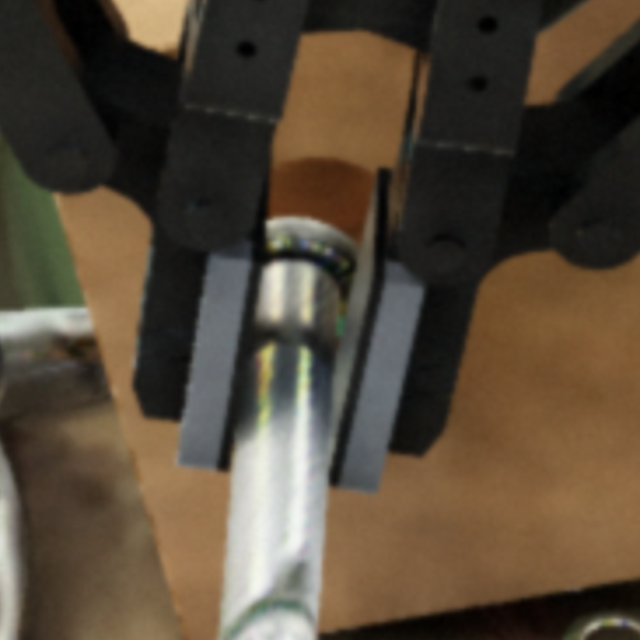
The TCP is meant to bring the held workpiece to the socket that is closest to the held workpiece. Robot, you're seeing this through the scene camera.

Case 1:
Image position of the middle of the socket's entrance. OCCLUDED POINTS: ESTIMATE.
[319, 233]
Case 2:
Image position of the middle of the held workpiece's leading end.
[294, 269]
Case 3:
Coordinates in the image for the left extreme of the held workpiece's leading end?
[218, 265]
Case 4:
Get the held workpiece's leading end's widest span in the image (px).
149
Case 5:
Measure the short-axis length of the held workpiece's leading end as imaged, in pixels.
112
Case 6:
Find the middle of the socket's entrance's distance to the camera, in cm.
91.6 cm
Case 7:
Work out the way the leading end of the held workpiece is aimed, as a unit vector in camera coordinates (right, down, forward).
[0.04, -0.64, 0.77]
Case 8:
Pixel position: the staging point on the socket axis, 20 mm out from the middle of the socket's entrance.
[316, 319]
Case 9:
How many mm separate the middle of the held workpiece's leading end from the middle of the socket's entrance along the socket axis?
10.0 mm
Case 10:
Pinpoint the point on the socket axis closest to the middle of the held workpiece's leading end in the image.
[317, 276]
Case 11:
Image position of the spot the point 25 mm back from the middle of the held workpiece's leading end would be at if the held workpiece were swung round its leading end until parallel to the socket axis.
[291, 379]
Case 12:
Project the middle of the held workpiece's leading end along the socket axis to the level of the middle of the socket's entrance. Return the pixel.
[296, 227]
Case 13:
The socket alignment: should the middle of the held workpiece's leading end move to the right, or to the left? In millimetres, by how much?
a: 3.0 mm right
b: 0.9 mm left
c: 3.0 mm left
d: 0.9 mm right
a
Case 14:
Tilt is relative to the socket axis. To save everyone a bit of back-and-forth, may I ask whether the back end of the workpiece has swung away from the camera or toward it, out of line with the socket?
Away
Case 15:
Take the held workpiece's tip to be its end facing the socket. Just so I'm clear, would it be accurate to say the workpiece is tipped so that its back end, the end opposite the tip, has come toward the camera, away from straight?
No
